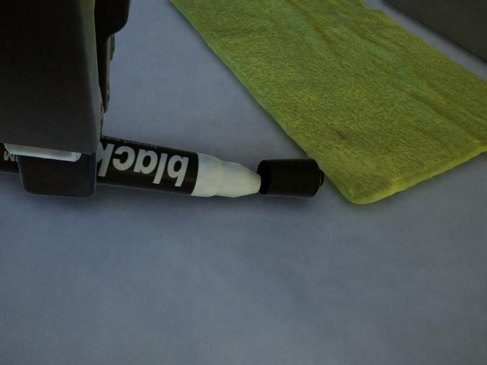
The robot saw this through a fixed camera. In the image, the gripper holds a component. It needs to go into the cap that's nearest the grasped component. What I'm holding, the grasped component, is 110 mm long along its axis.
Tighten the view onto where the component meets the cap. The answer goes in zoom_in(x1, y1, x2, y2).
zoom_in(160, 100, 300, 240)
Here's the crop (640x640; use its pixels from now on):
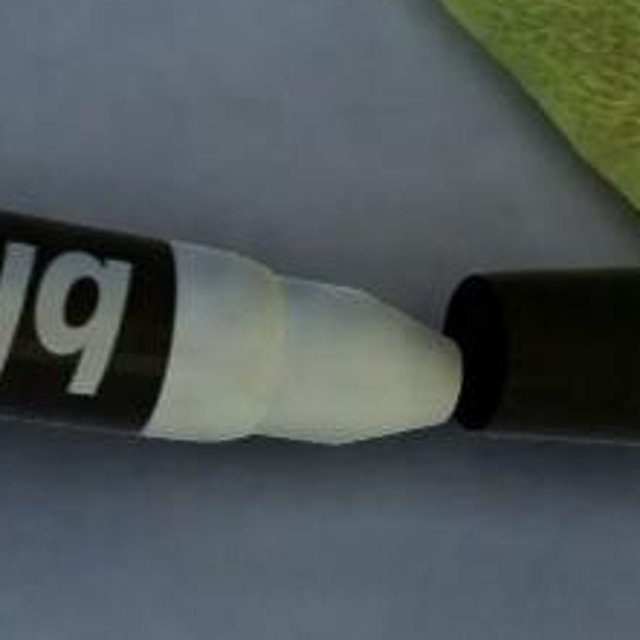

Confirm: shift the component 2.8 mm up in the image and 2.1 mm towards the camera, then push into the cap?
No. Swing the component's back end 7.7° down in the image, pivoting on its leading end. Then make that move, and push it straight in.

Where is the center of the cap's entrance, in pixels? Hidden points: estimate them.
(475, 352)

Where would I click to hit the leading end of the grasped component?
(443, 382)

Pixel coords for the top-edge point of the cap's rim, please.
(476, 274)

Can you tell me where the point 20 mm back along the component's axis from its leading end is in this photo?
(241, 350)

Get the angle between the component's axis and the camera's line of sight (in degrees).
65.8

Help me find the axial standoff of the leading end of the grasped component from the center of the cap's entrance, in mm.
2.3

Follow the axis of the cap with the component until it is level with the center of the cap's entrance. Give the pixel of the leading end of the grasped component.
(465, 382)

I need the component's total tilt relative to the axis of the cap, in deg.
7.7
